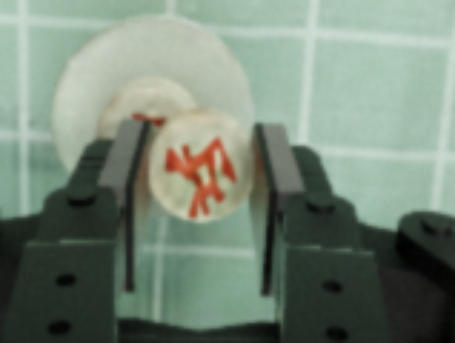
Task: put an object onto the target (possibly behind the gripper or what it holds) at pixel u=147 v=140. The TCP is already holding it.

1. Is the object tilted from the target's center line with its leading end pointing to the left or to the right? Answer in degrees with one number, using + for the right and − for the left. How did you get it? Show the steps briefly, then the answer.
Leading end at (201, 158)
10 mm back along its center line: (201, 170)
If it were straight, that would be at (200, 171)
The difference has a component of 0.6 px to the right
At about 4.49 px/mm, that's 0.6 / 4.49 = 0.1 mm
Its rear end leans asin(0.1 / 10) = 1° that way, so its leading end points to the left
Final answer: -1

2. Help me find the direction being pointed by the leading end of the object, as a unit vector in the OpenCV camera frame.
[-0.03, -0.16, 0.99]

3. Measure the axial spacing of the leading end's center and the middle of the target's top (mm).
2.6

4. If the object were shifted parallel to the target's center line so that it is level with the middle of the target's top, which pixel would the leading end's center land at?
(201, 155)
